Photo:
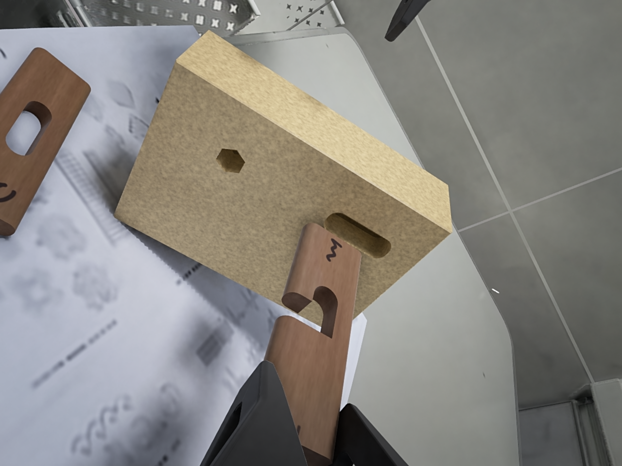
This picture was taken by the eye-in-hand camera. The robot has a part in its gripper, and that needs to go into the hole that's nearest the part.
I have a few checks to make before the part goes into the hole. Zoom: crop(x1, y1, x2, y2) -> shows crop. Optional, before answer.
crop(180, 160, 480, 460)
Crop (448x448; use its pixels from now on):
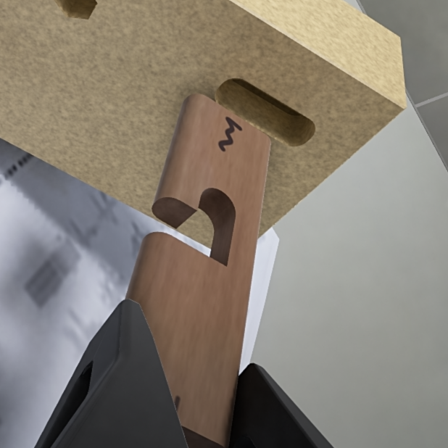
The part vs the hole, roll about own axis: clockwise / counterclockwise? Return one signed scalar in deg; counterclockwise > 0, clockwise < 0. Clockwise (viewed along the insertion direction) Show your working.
Across its leading end, its midline runs from [185, 98] to [266, 150]
Matched to the hole, that would run from [184, 100] to [268, 148]
So it's rolled about 3° clockwise
Final answer: -3
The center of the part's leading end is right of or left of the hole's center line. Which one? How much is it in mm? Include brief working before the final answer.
Leading end at [226, 124], hole at [265, 113]
Gap along the axis ≈ 6.8 mm
Pushed straight in, it lands at [229, 110]
Its miss has a component of 35.4 px left
Scale that way ≈ 3.43 px/mm
Offset = 35.4 / 3.43 = 10.3 mm
Final answer: 10.3 mm left
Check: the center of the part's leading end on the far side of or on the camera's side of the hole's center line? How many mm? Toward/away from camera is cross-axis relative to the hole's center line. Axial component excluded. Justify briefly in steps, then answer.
Leading end at [226, 124], hole at [265, 113]
Gap along the axis ≈ 6.8 mm
Pushed straight in, it lands at [229, 110]
Its miss has a component of 2.9 px away from the camera
Scale that way ≈ 2.63 px/mm
Offset = 2.9 / 2.63 = 1.1 mm
Final answer: 1.1 mm to the far side
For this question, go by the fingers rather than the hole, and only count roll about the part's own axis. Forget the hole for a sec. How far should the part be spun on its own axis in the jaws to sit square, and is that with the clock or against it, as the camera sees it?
2 degrees against the clock
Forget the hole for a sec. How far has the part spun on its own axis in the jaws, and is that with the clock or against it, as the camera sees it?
2 degrees with the clock
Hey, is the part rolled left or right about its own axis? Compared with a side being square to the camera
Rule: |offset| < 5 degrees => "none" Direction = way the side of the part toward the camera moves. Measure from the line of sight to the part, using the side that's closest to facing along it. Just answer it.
right
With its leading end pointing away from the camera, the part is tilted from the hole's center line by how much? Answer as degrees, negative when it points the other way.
-1
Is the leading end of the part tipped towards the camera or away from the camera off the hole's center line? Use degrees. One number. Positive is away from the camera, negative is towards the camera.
-1
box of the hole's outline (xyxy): [214, 78, 315, 146]
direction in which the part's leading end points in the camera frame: [0.17, -0.64, 0.75]
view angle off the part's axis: 42 degrees
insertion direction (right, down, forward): [0.17, -0.63, 0.76]
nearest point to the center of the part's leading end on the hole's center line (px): [263, 128]
